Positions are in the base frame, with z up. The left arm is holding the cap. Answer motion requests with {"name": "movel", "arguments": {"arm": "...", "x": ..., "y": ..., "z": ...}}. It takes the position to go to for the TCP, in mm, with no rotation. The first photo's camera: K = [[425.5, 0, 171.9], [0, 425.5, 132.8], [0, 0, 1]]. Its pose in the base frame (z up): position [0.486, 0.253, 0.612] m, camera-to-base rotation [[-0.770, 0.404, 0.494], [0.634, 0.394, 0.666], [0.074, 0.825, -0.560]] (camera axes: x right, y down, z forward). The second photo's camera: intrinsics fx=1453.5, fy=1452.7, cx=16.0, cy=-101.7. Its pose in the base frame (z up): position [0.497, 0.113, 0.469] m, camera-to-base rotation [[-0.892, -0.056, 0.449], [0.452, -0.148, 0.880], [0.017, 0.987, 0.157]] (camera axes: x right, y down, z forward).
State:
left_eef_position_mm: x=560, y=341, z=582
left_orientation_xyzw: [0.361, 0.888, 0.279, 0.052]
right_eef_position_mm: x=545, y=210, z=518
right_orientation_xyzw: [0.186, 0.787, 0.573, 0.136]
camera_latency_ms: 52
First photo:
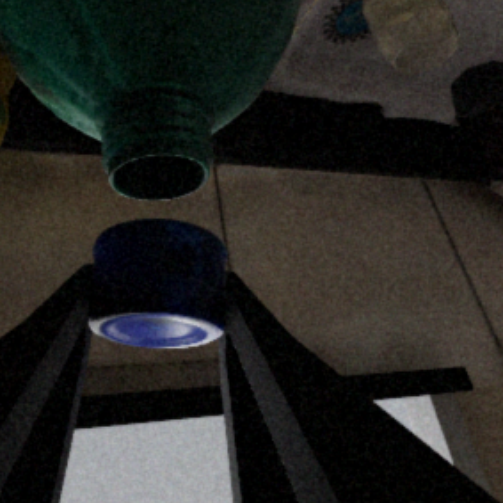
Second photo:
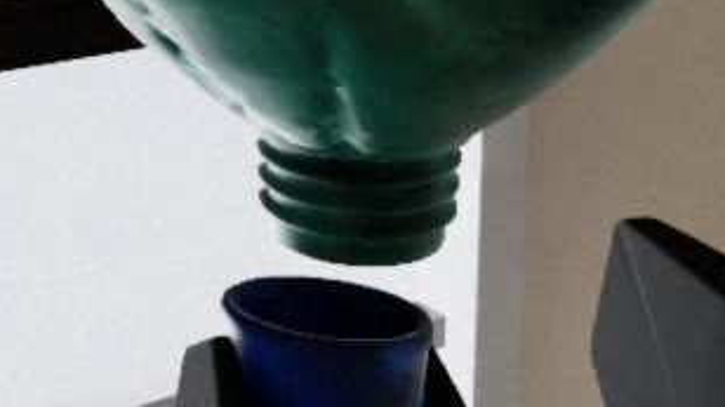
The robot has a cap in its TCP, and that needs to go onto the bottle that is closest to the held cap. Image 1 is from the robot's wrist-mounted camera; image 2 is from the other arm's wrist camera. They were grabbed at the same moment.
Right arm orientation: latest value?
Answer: [0.186, 0.787, 0.573, 0.136]
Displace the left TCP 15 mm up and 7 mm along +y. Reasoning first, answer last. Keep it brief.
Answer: Now at x=560, y=341, z=582
Move by x=0, y=7, z=15
x: 560 + 0 = 560
y: 341 + 7 = 348
z: 582 + 15 = 597
=> {"name": "movel", "arguments": {"arm": "left", "x": 560, "y": 348, "z": 597}}
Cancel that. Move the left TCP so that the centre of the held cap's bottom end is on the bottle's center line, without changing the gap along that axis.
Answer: {"name": "movel", "arguments": {"arm": "left", "x": 554, "y": 335, "z": 582}}
